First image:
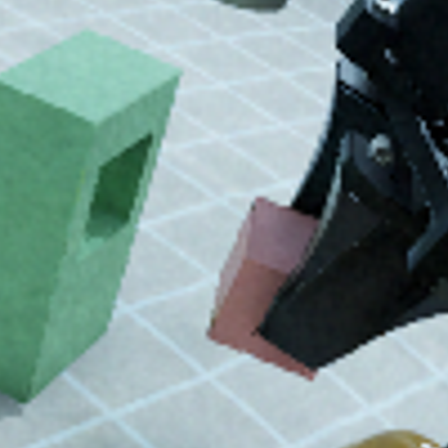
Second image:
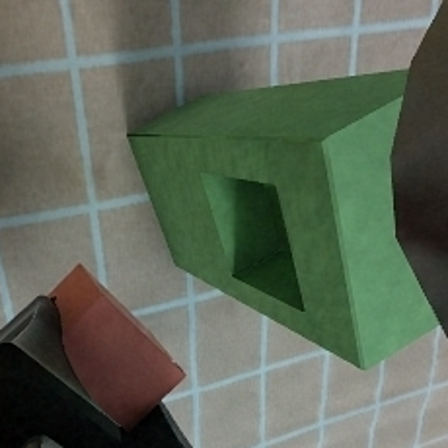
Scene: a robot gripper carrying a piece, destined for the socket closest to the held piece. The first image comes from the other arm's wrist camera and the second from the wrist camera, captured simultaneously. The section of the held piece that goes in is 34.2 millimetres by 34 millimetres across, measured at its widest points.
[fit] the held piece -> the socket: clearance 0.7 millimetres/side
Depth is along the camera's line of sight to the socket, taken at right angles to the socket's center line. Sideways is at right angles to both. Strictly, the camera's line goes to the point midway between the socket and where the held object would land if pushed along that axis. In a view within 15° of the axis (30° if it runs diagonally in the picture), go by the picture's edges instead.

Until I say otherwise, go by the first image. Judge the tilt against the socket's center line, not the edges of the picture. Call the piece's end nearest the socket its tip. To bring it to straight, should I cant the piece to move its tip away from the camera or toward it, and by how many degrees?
Tip away from the camera, 18°
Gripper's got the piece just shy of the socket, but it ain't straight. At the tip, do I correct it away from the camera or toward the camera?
Away
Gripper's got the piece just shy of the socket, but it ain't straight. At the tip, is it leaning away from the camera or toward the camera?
Toward
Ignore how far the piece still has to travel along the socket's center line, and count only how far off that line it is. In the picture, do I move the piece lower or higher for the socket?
Move it higher in the picture.
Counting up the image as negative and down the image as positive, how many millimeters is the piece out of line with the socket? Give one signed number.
+2.9 mm
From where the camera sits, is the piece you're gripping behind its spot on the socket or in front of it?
Behind
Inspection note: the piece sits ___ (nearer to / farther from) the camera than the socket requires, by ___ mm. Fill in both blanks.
Farther from, 8.5 mm
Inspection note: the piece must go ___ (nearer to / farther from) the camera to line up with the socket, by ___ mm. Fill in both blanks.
Nearer to, 8.5 mm
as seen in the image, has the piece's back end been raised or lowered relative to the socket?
it's been raised.
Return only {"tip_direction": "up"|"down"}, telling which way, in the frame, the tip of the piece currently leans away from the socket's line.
{"tip_direction": "down"}
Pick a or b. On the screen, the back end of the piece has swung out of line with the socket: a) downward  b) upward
b
